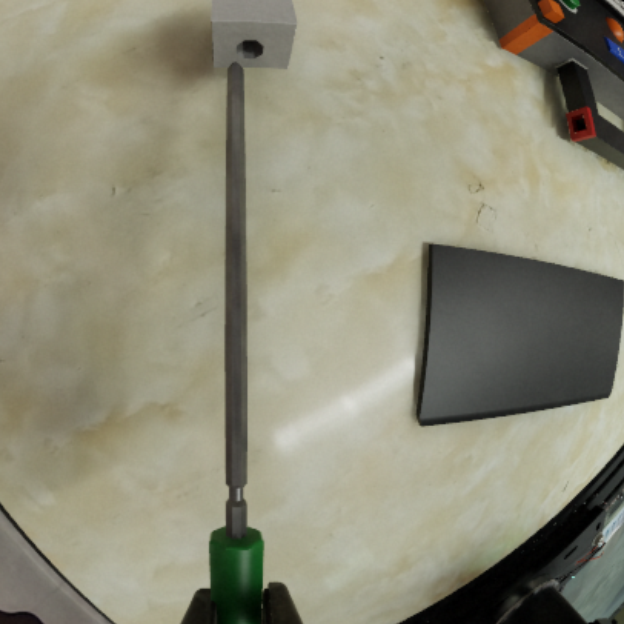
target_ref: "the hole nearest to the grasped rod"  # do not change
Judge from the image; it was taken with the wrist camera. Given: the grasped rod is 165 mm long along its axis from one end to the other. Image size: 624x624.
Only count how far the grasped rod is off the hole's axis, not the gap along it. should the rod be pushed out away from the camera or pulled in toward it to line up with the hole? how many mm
pulled in toward the camera, 1.3 mm
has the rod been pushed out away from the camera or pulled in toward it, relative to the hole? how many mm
pushed out away from the camera, 1.3 mm
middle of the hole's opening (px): (249, 49)
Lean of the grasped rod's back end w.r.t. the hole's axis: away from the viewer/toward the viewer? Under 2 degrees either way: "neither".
neither
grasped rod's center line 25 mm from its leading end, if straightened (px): (237, 120)
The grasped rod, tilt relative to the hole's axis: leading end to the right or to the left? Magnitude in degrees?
1 degree right
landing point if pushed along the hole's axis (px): (234, 52)
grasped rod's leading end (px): (235, 63)
